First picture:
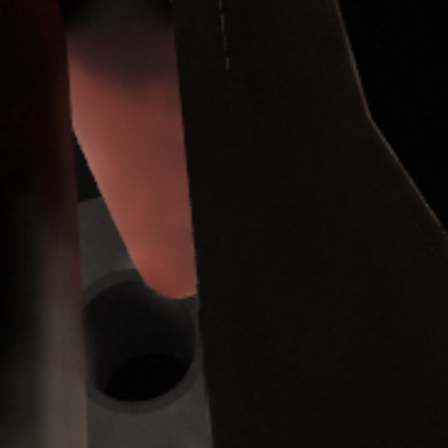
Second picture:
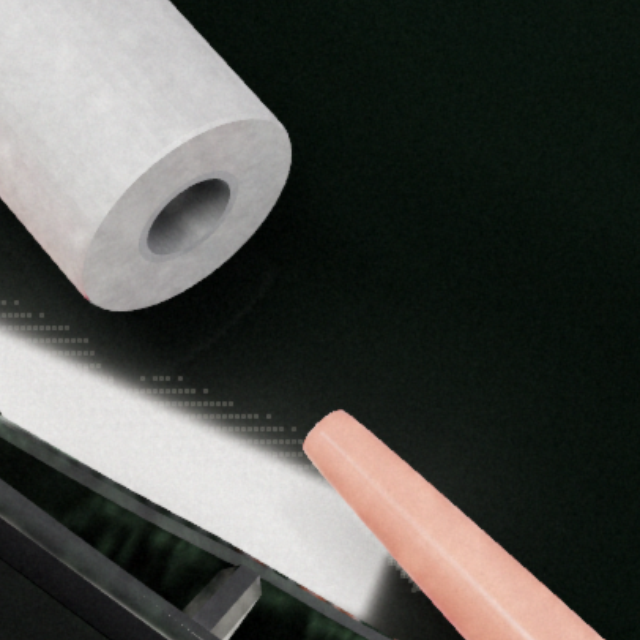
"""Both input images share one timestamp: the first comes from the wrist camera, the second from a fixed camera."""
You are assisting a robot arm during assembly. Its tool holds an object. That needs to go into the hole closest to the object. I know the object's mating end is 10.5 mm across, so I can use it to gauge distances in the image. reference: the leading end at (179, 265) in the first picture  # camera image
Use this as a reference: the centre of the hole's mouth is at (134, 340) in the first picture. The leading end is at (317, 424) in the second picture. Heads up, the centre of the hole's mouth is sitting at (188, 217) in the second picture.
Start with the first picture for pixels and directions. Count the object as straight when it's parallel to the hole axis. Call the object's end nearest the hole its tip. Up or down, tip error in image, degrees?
Down 5°
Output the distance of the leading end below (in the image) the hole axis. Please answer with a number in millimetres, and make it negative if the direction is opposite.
-0.6
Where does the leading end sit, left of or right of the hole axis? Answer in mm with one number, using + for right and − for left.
5.2
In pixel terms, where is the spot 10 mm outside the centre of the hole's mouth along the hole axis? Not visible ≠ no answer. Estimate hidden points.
(128, 318)
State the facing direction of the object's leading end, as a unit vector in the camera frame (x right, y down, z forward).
[0.06, 0.42, 0.90]
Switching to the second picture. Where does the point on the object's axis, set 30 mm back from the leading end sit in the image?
(508, 617)
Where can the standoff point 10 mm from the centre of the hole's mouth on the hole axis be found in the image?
(242, 278)
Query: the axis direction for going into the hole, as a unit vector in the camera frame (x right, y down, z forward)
[-0.62, -0.70, 0.35]
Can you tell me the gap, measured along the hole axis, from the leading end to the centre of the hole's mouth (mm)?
27.7 mm
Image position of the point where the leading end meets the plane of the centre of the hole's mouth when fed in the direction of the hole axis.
(168, 251)
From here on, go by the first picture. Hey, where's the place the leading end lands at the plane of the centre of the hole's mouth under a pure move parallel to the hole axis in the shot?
(190, 333)
